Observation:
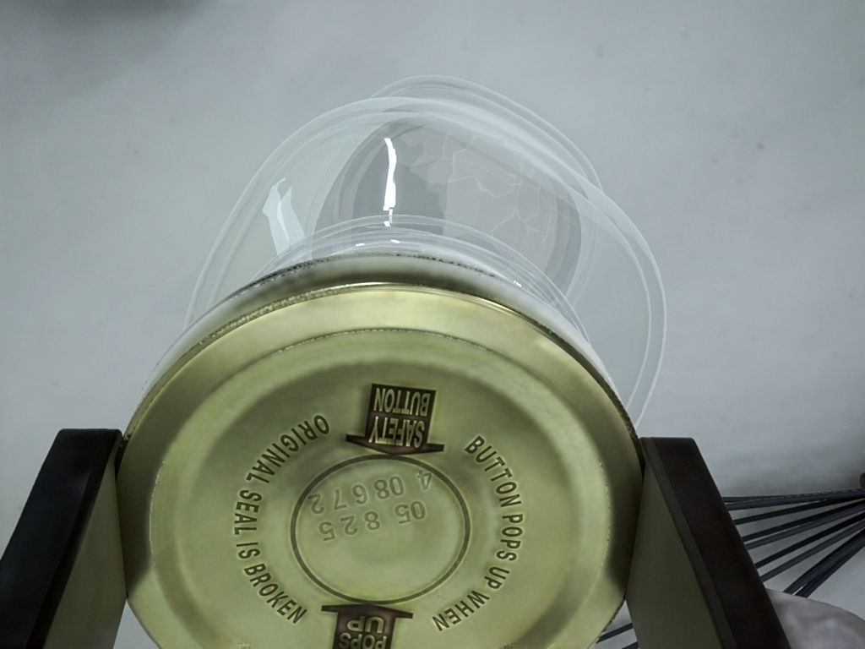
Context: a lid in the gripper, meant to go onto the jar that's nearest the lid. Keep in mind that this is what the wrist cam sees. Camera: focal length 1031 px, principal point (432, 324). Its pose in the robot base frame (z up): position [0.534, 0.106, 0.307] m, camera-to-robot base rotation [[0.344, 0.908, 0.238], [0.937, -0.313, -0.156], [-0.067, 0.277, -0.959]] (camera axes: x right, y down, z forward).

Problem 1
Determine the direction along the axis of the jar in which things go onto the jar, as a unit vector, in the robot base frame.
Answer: [0.00, 0.00, -1.00]

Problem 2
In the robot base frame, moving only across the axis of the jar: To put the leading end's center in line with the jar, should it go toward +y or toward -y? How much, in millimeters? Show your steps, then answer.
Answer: Move to the right ≈ 0.0 mm, along [0.57, 0.82, 0.00]
Move further from the camera ≈ -0.5 mm, along [0.82, -0.57, 0.00]
y: 0.0 × 0.82 + -0.5 × -0.57 = 0.3 mm
=> 0.3 mm +y

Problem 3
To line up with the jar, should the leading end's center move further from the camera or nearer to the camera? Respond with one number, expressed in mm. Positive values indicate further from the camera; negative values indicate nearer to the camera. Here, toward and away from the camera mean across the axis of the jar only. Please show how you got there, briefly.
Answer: Leading end at (381, 487), jar at (393, 443)
Gap along the axis ≈ 13.8 mm
Pushed straight on, it lands at (392, 446)
Its miss has a component of 3.4 px further from the camera
Scale that way ≈ 6.48 px/mm
Offset = 3.4 / 6.48 = 0.5 mm
=> -0.5

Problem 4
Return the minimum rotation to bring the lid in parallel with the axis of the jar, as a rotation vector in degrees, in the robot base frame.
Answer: [4, -10, 0]

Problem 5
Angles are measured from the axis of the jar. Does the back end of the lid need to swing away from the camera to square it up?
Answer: No

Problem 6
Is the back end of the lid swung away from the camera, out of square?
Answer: Yes

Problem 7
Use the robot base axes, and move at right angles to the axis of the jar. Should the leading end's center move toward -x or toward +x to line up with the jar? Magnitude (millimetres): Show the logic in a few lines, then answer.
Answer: Move to the right ≈ 0.0 mm, along [0.57, 0.82, 0.00]
Move further from the camera ≈ -0.5 mm, along [0.82, -0.57, 0.00]
x: 0.0 × 0.57 + -0.5 × 0.82 = -0.4 mm
=> 0.4 mm -x
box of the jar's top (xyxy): [188, 238, 602, 626]
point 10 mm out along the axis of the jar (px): (385, 472)
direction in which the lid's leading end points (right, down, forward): [-0.06, -0.40, 0.91]
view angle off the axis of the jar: 23°
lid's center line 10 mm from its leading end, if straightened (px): (372, 523)
